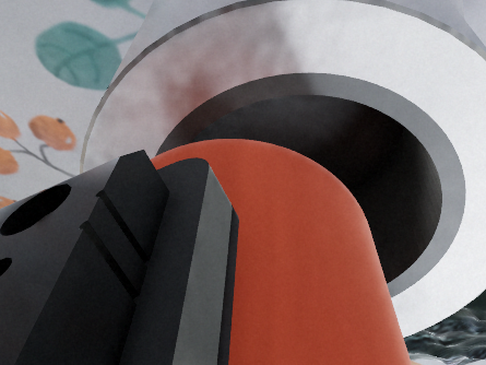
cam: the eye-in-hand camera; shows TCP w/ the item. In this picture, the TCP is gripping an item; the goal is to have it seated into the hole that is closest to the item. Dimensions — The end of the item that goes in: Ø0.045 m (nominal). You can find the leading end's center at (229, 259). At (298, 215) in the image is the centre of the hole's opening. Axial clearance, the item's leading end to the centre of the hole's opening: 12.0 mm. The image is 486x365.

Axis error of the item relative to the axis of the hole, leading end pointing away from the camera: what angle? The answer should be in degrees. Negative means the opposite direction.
7
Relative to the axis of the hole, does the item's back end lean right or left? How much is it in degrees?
1° right
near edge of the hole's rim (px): (306, 93)
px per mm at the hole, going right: 5.7
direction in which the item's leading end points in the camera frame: [0.08, -0.45, 0.89]
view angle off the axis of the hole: 40°
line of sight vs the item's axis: 38°
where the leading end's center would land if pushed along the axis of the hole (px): (234, 211)
